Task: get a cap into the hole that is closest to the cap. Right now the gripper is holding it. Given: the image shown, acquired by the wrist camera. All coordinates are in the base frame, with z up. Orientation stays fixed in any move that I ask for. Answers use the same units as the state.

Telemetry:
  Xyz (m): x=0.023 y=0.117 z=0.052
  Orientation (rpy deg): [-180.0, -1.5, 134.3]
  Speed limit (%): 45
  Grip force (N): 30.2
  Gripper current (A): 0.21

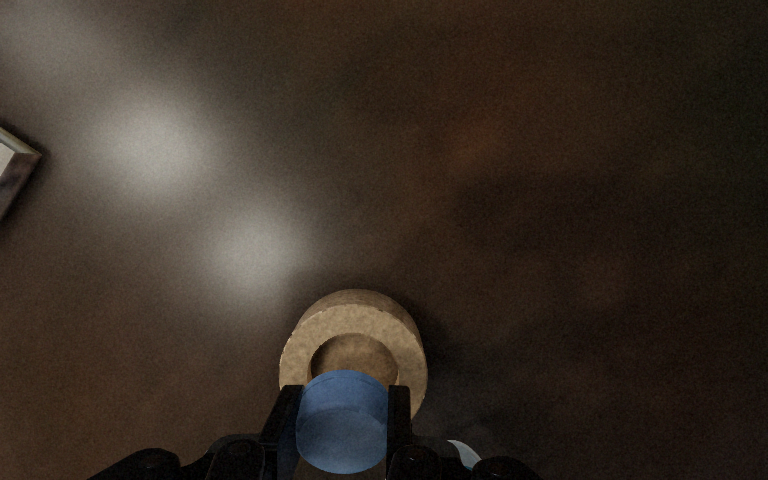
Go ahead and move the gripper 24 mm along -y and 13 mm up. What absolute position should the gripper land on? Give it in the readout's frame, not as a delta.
x=0.023 y=0.093 z=0.065
